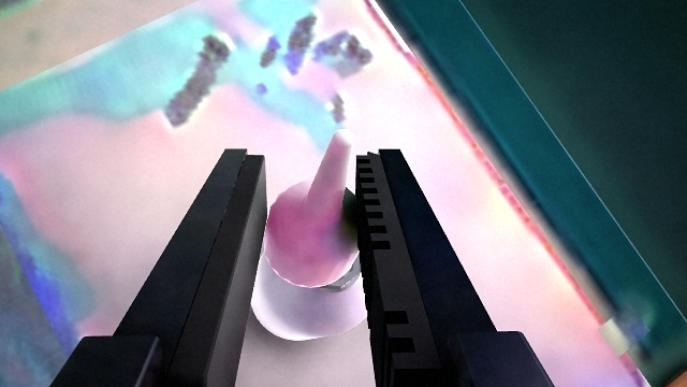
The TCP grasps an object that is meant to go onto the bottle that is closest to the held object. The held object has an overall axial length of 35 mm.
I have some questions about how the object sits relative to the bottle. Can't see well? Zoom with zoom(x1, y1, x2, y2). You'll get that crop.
zoom(130, 107, 410, 387)
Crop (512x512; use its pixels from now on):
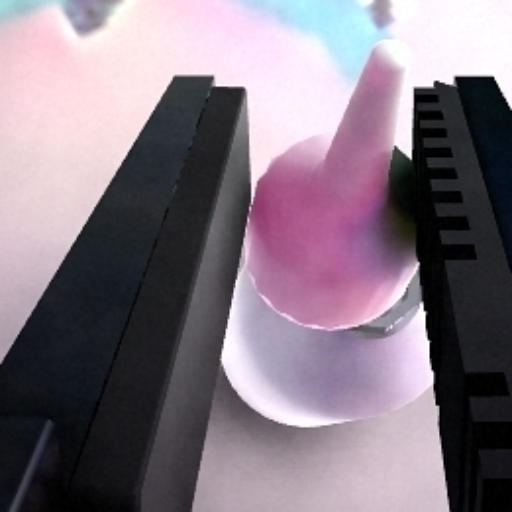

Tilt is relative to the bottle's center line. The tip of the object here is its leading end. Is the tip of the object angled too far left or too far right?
Too far left

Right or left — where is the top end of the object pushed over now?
It is pushed over to the right.
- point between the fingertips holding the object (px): [335, 143]
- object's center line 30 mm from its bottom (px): [374, 87]

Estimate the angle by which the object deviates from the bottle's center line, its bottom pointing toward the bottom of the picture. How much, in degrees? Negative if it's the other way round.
12

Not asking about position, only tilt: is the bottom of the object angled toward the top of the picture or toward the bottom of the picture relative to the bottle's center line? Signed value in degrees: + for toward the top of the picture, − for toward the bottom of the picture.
-12
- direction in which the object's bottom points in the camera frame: [-0.16, 0.47, 0.87]

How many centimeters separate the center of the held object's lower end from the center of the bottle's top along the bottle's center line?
Unclear from nearly end-on: probably 2.70 to 4.20 cm. A side view would help.
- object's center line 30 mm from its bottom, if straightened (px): [355, 166]
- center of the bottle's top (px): [373, 279]
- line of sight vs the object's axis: 24°

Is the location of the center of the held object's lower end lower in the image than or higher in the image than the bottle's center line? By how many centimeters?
lower, 0.34 cm
